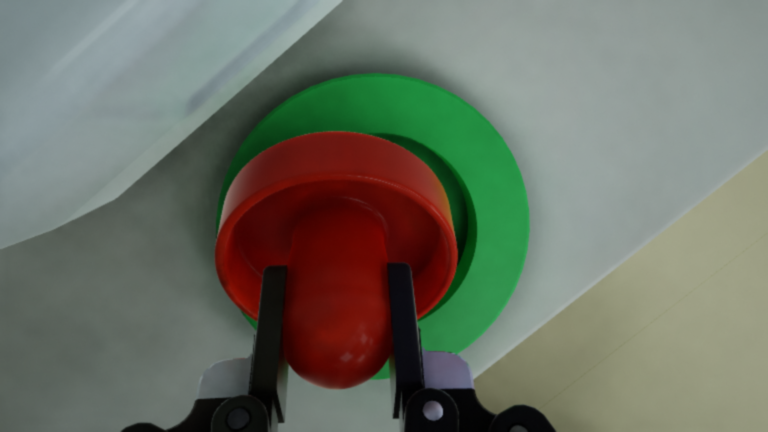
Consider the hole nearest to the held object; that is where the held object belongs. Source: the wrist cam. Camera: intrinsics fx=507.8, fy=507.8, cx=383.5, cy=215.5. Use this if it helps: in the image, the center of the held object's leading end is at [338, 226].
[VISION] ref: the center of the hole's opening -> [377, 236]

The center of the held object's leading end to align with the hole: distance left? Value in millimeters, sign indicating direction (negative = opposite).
-14.4
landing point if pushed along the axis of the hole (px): [338, 214]
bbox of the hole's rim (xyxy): [273, 132, 477, 331]
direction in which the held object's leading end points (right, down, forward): [-0.06, -0.65, 0.76]
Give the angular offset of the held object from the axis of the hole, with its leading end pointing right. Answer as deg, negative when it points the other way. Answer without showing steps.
1
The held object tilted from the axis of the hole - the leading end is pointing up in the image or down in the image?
up
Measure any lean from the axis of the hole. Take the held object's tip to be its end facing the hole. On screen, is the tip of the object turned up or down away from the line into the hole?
up
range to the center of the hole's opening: 19.3 cm
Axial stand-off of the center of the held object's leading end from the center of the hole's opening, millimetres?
Unclear from nearly end-on: roughly 16 to 36 mm. A side view would settle it.
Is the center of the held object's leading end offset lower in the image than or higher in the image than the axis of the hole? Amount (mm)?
higher, 8.7 mm
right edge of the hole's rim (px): [477, 234]
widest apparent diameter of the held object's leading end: 226 px
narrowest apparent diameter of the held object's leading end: 170 px
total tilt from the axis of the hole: 29°
